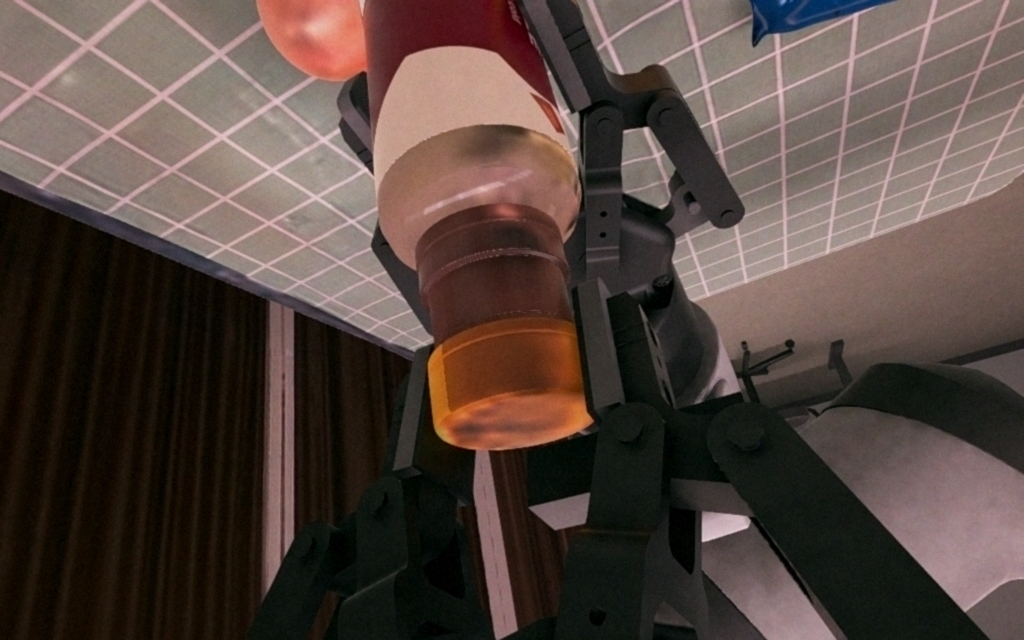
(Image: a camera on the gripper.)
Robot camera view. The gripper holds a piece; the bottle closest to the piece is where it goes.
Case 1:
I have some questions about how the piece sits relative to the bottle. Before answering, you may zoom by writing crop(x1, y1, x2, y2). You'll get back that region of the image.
crop(370, 250, 600, 480)
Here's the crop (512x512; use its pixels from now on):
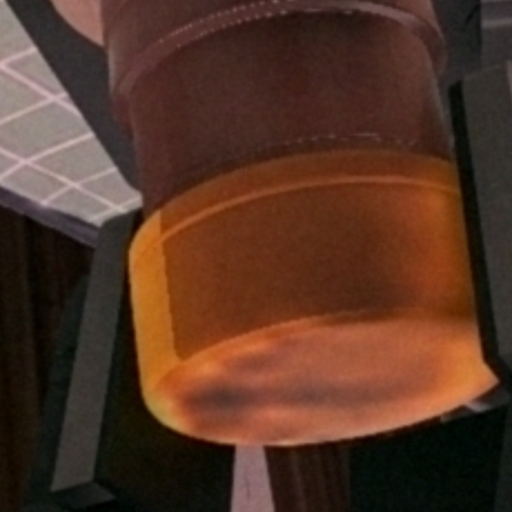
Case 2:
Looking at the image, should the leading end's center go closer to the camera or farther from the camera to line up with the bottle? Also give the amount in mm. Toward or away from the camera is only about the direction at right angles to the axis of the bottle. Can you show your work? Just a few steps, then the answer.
Leading end at (314, 242), bottle at (303, 211)
Gap along the axis ≈ 3.8 mm
Pushed straight on, it lands at (308, 210)
Its miss has a component of 0.1 px closer to the camera
Scale that way ≈ 3.53 px/mm
Offset = 0.1 / 3.53 = 0.0 mm
=> 0.0 mm
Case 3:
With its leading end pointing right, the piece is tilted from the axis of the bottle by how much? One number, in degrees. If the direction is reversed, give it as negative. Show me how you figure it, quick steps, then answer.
Leading end at (314, 242)
10 mm back along its center line: (328, 328)
If it were straight, that would be at (331, 330)
The difference has a component of 3.2 px left
At about 9.61 px/mm, that's 3.2 / 9.61 = 0.3 mm
Its tail end leans asin(0.3 / 10) = 2° that way, so its leading end points right
=> 2
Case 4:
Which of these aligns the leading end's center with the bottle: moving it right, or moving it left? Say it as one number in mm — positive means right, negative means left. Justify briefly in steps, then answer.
Leading end at (314, 242), bottle at (303, 211)
Gap along the axis ≈ 3.8 mm
Pushed straight on, it lands at (308, 210)
Its miss has a component of 4.7 px right
Scale that way ≈ 9.16 px/mm
Offset = 4.7 / 9.16 = 0.5 mm
=> -0.5
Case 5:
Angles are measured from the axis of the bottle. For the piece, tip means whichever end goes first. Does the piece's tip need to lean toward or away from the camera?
It needs to lean toward the camera.
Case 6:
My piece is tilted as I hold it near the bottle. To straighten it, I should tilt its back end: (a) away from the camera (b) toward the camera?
a
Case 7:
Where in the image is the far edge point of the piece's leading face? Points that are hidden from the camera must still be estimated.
(327, 310)
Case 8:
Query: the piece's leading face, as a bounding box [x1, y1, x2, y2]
[128, 148, 496, 316]
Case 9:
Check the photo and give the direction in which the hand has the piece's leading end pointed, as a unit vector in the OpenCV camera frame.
[-0.14, -0.86, 0.49]
